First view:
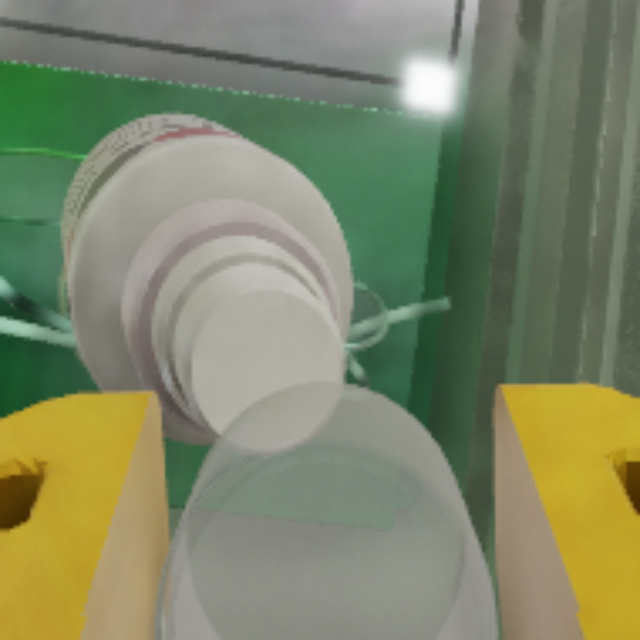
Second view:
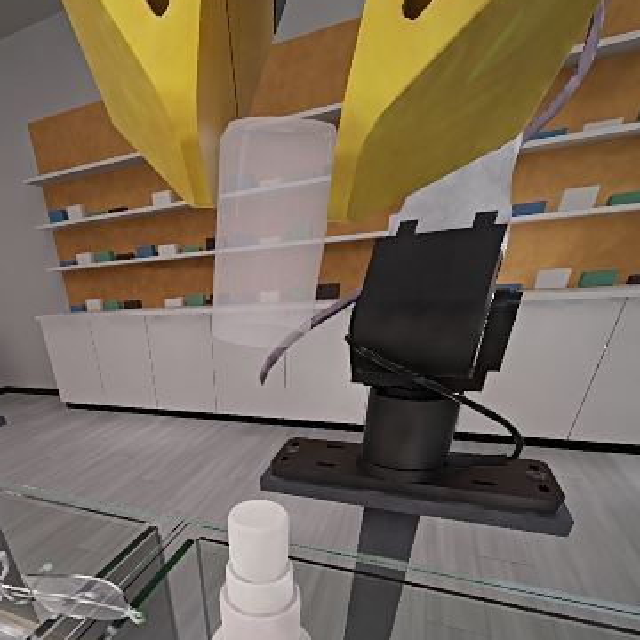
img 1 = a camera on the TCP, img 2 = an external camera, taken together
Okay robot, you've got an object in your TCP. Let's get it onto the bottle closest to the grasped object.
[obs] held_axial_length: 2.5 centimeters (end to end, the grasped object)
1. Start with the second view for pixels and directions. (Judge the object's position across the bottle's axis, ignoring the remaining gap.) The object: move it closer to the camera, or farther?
Closer
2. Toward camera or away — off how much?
3.6 mm away from the camera.
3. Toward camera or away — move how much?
3.6 mm toward the camera.
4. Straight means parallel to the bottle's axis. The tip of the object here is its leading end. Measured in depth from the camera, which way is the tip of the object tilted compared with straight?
Away from the camera
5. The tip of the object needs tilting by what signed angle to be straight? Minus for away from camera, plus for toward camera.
+6°
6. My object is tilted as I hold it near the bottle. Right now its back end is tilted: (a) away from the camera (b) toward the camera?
b
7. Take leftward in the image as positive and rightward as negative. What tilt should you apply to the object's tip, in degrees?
-7°
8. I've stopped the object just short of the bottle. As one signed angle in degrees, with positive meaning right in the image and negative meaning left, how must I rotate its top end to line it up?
-7°
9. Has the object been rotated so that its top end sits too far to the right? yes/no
yes
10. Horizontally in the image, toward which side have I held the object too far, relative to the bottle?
The right.
